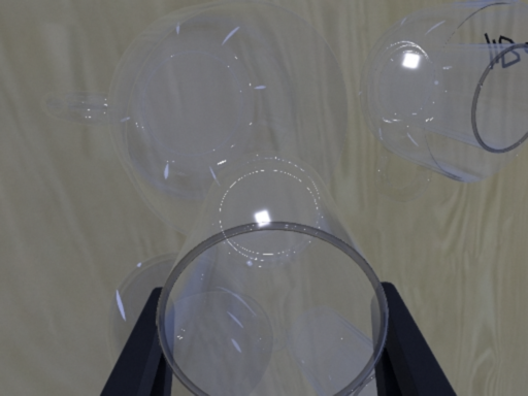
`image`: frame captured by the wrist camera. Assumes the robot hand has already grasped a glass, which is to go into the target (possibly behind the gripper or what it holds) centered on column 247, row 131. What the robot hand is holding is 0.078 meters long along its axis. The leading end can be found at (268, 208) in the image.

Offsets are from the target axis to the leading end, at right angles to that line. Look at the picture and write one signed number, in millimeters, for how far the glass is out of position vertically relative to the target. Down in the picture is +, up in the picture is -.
+25.9 mm

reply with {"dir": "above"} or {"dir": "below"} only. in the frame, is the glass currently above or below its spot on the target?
{"dir": "below"}

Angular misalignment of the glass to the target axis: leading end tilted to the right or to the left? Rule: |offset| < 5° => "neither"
Right
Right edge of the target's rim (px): (345, 120)
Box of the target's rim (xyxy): [126, 4, 345, 239]
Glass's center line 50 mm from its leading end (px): (270, 271)
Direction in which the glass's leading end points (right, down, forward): [0.00, -0.34, 0.94]
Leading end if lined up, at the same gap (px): (271, 142)
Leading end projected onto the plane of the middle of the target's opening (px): (245, 191)
